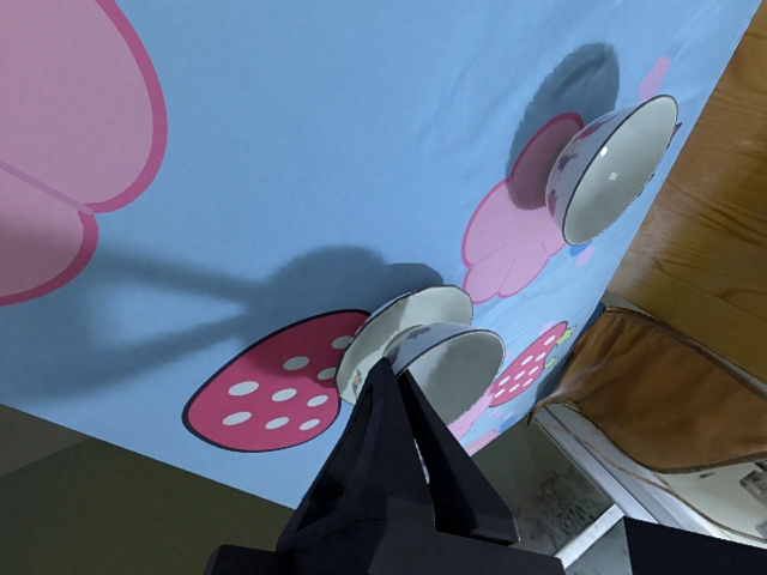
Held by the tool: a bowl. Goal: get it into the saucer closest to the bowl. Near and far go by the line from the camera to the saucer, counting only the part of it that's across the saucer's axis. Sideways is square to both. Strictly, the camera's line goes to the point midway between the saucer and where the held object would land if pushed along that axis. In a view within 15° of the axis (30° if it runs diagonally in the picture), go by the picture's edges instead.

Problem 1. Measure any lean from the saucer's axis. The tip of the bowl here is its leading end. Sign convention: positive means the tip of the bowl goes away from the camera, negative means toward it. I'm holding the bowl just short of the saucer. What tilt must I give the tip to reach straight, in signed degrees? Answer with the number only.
-5
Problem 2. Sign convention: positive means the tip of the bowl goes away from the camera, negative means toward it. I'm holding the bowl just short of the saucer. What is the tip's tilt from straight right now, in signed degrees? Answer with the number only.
5
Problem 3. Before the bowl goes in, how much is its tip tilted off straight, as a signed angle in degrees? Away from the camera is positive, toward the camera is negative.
+5°
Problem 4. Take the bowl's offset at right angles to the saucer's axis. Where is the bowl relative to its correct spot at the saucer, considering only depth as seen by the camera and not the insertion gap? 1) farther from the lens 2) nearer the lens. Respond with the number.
2
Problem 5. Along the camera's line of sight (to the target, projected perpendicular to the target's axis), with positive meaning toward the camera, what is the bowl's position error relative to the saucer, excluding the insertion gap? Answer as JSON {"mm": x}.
{"mm": 16.4}
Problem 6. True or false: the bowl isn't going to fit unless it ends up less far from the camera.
False
